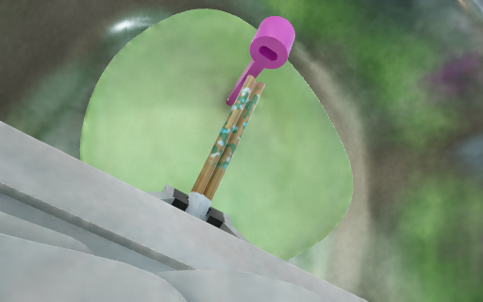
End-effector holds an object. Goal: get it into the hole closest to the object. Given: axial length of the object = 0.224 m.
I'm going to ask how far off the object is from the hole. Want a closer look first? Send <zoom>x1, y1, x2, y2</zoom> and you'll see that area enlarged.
<zoom>190, 10, 320, 140</zoom>
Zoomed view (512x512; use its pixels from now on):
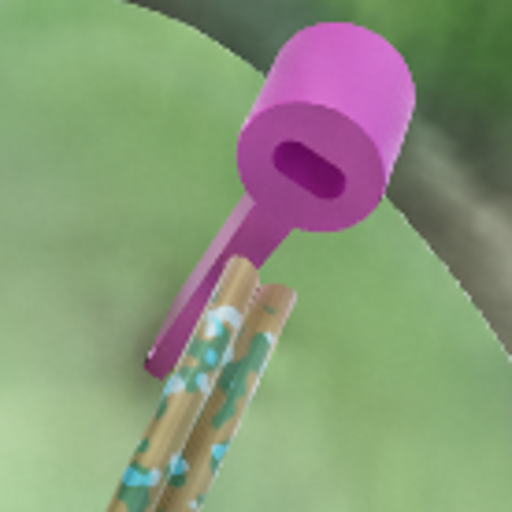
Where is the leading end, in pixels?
(263, 277)
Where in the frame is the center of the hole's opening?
(309, 170)
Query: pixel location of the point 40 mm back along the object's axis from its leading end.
(175, 462)
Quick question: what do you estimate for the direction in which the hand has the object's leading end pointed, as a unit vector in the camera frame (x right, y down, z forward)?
[0.38, -0.84, 0.38]
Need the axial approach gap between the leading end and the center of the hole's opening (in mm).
22.3 mm
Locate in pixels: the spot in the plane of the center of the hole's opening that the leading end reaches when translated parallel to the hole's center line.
(297, 196)
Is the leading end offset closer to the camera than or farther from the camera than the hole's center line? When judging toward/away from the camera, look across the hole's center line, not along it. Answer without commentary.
Farther
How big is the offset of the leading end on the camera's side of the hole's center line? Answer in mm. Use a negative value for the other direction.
-6.5
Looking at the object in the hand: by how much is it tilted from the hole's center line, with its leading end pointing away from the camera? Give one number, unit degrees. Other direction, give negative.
-9.1
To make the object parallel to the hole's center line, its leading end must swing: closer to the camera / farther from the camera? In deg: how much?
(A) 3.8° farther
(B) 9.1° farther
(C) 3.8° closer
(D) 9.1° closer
B
